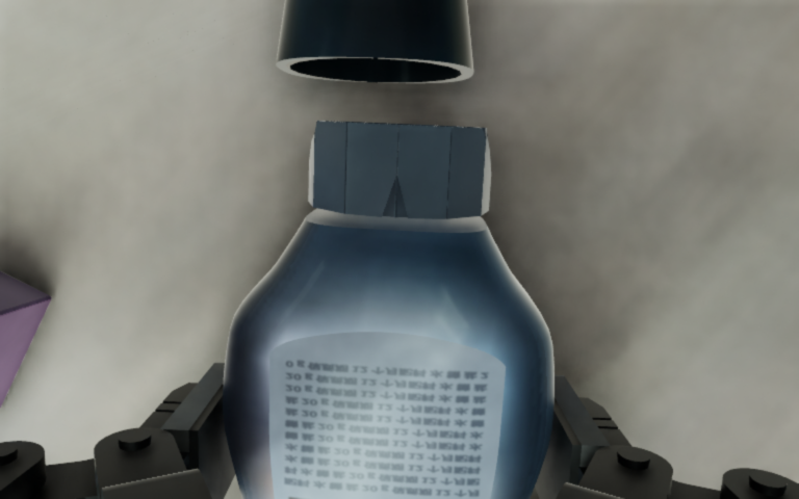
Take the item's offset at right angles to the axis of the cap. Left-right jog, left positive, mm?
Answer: 5.4 mm
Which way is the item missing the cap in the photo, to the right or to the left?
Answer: It's missing it to the right.
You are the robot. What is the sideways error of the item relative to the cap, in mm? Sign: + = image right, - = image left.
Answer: +5.4 mm
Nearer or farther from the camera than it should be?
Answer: nearer
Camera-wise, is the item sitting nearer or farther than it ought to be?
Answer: nearer
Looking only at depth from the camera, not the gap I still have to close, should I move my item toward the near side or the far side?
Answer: Toward the far side.
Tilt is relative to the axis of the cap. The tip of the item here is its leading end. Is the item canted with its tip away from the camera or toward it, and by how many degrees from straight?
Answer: Tip toward the camera, 3°
